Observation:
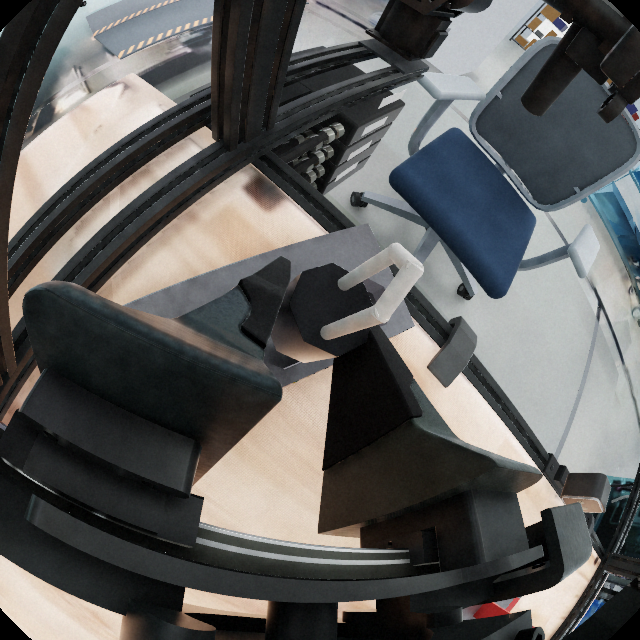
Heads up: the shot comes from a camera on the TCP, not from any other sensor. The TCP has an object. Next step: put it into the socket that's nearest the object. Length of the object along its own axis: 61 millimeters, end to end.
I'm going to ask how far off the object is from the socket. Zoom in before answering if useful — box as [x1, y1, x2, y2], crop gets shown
[220, 200, 480, 460]
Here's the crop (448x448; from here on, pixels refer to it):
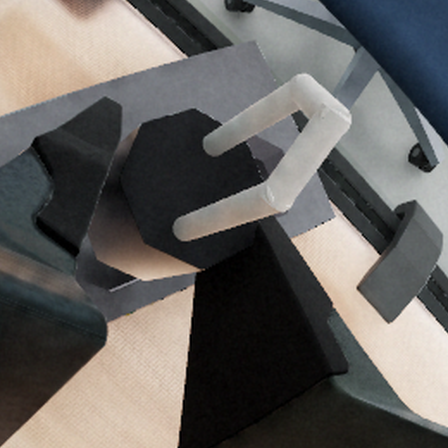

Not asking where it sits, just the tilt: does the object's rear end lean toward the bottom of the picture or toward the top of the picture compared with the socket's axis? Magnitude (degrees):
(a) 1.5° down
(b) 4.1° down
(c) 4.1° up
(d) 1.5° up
d

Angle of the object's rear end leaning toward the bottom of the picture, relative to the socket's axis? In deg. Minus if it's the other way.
-1.5

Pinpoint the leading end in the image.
(142, 214)

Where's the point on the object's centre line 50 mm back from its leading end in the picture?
(286, 141)

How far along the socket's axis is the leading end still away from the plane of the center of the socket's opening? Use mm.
Unclear when looking along the axis: probably 30 to 45 mm. A look from the side would settle it.

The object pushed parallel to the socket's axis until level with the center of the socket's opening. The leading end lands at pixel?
(116, 234)
